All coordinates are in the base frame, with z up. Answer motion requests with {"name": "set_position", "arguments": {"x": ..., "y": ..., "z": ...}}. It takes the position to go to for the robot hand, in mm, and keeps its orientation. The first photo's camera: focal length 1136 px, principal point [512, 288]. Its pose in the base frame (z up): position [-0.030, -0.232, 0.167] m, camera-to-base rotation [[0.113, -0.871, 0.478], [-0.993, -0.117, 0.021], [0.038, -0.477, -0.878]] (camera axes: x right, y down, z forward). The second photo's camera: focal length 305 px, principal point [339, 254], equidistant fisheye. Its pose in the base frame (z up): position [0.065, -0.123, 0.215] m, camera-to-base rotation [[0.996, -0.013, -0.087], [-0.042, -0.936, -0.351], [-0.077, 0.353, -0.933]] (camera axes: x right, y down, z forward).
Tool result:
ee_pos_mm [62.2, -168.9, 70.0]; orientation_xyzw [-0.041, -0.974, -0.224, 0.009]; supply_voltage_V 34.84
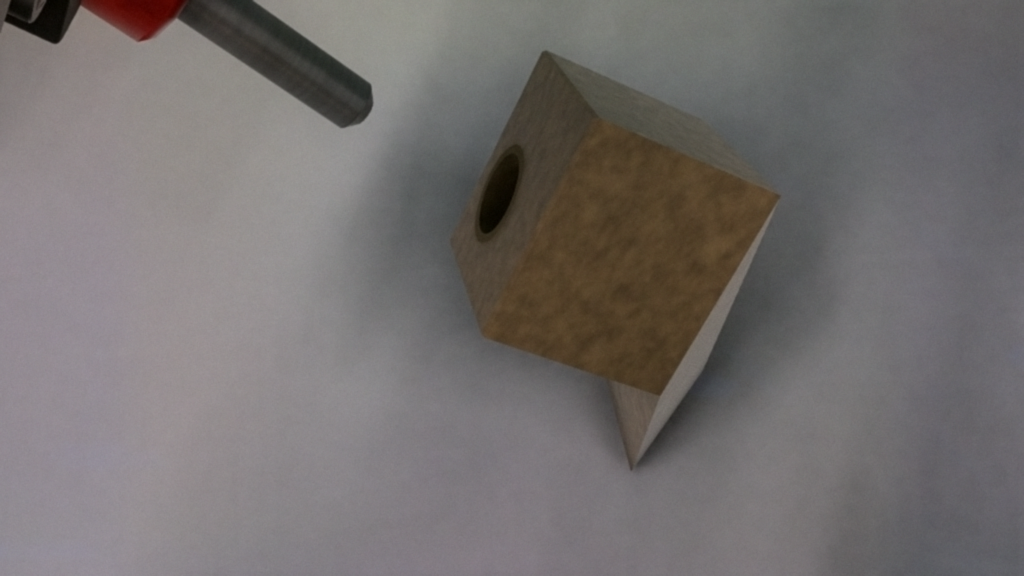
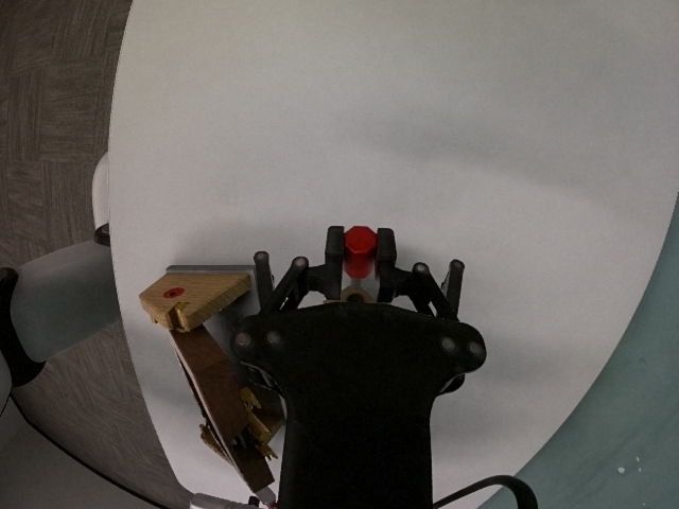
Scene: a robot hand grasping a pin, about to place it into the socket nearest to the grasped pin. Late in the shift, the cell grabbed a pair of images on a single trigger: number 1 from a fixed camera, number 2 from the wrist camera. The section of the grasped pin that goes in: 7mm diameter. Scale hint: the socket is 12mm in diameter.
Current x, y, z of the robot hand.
[62.2, -168.9, 70.0]

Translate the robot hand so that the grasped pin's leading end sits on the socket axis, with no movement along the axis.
{"name": "set_position", "arguments": {"x": 61.2, "y": -166.8, "z": 65.6}}
